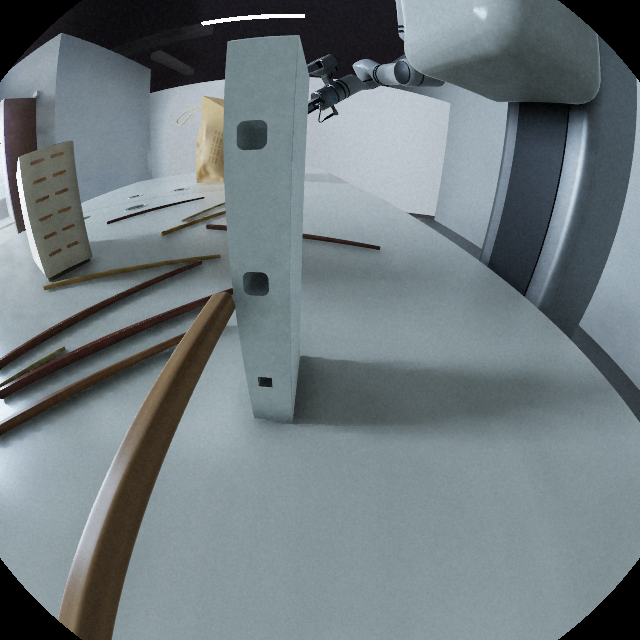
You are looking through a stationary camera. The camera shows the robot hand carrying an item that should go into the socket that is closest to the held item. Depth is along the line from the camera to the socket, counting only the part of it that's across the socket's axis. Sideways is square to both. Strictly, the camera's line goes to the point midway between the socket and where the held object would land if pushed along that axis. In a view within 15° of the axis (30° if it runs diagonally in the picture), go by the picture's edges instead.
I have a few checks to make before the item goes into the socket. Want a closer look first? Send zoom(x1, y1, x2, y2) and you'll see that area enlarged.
zoom(150, 220, 290, 360)
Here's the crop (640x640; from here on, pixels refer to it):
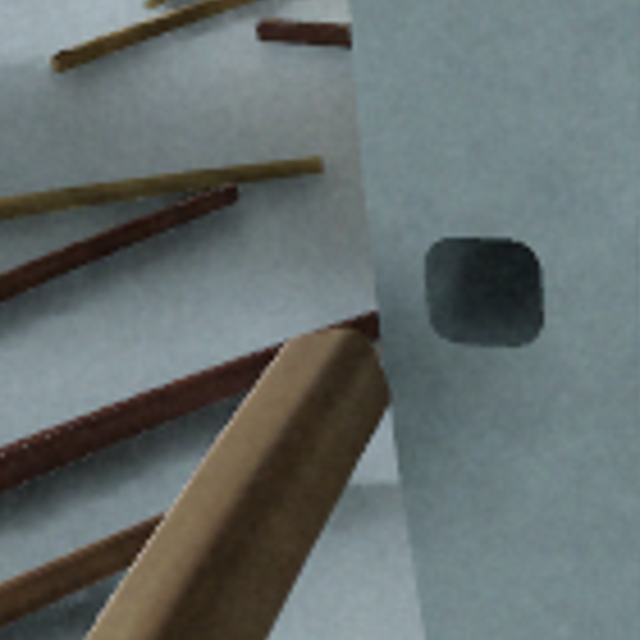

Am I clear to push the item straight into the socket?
No. Roll the item 12.9° clockwise, as seen from its rear end. Shift the item 5.9 mm right and 8.2 mm towards the camera. Then guide it straight in.

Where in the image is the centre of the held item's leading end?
(340, 370)

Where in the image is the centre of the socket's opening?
(483, 293)

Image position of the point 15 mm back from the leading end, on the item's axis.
(258, 503)

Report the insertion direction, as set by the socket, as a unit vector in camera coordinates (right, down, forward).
[0.02, -0.57, 0.82]

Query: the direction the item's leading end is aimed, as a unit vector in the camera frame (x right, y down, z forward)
[0.03, -0.55, 0.83]

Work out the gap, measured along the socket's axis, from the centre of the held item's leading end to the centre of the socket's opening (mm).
3.9 mm

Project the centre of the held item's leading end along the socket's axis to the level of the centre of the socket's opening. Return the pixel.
(357, 341)

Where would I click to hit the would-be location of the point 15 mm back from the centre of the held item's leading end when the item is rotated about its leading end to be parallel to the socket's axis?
(261, 507)
